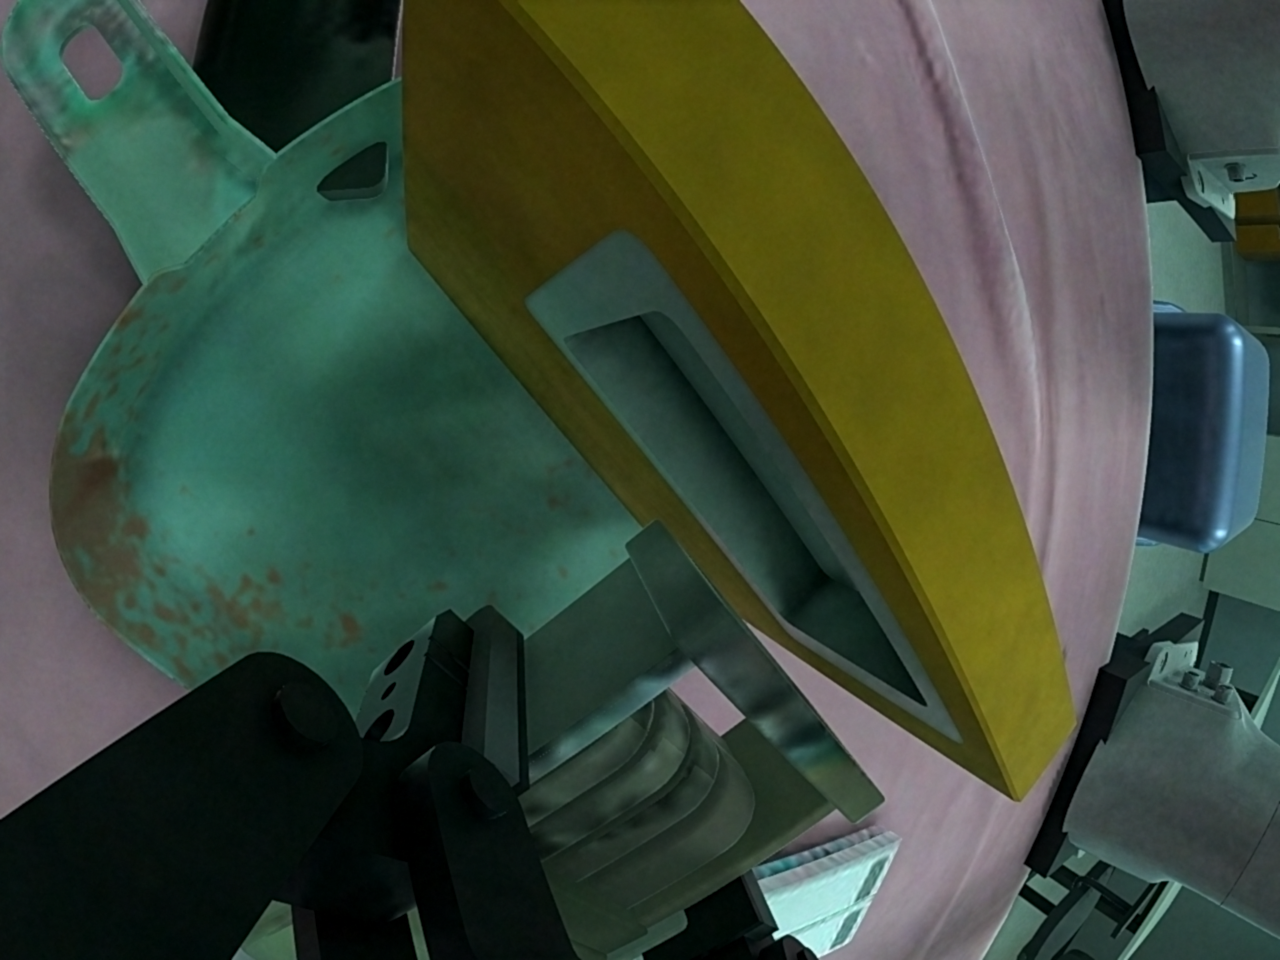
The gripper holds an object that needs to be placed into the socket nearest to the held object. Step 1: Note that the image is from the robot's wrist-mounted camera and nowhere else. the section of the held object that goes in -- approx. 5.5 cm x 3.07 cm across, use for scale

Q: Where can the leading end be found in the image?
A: (780,669)
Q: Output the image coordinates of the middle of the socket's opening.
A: (749,524)
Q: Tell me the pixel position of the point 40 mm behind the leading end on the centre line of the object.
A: (584,809)
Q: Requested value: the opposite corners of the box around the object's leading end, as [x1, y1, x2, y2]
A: [655, 513, 889, 803]
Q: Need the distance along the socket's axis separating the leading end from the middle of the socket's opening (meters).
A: 0.007 m
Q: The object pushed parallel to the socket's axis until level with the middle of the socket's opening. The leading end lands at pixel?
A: (811,636)
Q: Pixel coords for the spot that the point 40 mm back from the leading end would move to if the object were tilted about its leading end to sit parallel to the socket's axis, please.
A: (595,841)
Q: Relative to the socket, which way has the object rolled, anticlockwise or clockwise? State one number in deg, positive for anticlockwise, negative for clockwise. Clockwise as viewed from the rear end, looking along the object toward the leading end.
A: 0.7
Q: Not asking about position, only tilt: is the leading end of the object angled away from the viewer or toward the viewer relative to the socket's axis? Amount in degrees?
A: toward, 8.0°
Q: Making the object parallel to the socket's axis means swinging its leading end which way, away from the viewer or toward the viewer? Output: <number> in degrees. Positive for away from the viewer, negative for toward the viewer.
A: 8.0
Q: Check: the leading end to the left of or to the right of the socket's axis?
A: right
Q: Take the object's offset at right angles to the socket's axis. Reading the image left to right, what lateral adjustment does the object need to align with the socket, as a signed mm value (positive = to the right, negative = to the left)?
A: -17 mm
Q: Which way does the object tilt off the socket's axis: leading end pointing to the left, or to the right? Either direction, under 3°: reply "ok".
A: right
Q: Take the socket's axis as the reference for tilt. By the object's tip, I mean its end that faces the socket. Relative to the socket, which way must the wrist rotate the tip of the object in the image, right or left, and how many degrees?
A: Left, 7.0 degrees
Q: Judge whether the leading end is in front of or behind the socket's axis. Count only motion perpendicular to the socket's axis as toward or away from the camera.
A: behind
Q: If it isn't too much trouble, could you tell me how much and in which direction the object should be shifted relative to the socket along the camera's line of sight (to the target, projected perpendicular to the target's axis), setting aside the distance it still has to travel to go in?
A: 25 mm toward the camera
